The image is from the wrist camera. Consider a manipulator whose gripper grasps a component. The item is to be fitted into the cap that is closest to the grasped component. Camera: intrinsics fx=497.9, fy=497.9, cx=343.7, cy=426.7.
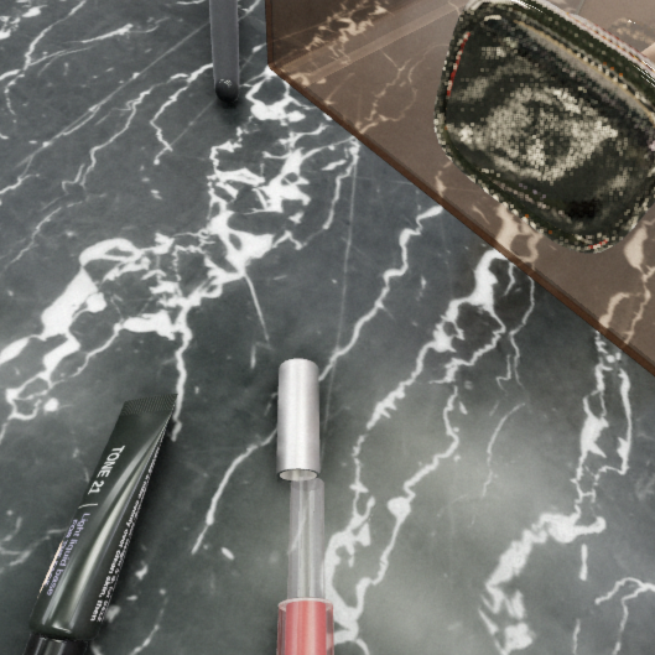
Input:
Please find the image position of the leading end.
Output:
(307, 483)

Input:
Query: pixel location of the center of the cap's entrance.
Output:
(298, 475)

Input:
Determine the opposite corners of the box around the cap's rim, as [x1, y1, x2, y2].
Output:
[279, 469, 316, 480]

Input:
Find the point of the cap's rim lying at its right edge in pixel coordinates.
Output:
(316, 475)

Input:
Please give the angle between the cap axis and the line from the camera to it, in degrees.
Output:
73

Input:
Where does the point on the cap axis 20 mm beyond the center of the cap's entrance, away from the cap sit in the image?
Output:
(297, 538)

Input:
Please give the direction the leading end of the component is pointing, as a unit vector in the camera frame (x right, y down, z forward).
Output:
[-0.03, -0.84, 0.54]

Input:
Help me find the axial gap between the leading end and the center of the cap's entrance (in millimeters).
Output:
3.5

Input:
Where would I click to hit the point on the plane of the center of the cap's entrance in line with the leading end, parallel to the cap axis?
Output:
(307, 473)

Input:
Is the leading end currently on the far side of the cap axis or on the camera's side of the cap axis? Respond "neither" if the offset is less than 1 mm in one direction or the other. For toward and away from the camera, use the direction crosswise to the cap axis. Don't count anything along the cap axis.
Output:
camera's side

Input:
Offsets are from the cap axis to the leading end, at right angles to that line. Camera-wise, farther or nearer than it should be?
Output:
Nearer

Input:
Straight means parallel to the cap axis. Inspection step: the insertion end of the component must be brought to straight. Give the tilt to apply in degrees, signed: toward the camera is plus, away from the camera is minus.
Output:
10°

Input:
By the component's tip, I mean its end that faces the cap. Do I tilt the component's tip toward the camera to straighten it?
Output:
Yes.

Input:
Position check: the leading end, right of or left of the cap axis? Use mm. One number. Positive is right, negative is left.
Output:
2.9
